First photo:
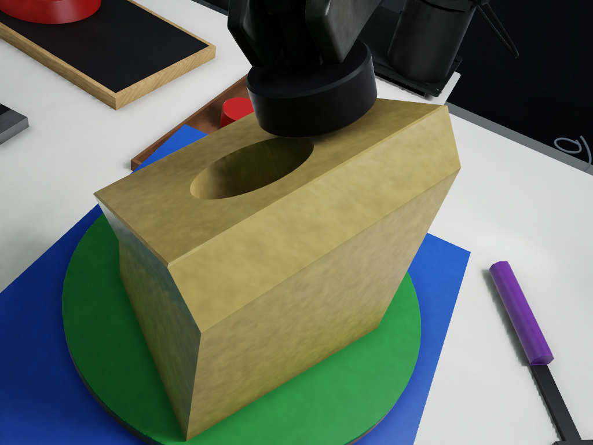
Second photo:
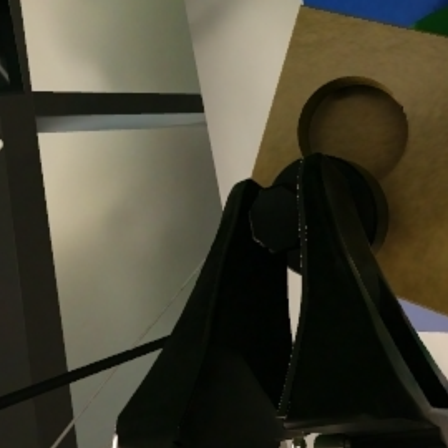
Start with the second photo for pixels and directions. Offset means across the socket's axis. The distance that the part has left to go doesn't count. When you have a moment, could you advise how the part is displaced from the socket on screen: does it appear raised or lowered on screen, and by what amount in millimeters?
Lowered, 31.3 mm
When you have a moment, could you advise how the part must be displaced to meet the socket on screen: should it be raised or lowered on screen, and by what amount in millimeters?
Raised, 31.3 mm
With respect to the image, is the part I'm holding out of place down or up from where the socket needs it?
down
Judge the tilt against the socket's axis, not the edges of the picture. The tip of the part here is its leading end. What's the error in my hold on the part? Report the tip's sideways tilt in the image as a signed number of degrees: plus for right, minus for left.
11°
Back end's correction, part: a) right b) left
a
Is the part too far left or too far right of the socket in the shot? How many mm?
Left, 5.6 mm
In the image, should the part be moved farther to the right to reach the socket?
Yes
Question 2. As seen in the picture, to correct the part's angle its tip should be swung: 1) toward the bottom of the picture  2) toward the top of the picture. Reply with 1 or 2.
2
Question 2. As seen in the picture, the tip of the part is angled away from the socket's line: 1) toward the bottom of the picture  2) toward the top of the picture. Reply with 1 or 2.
1
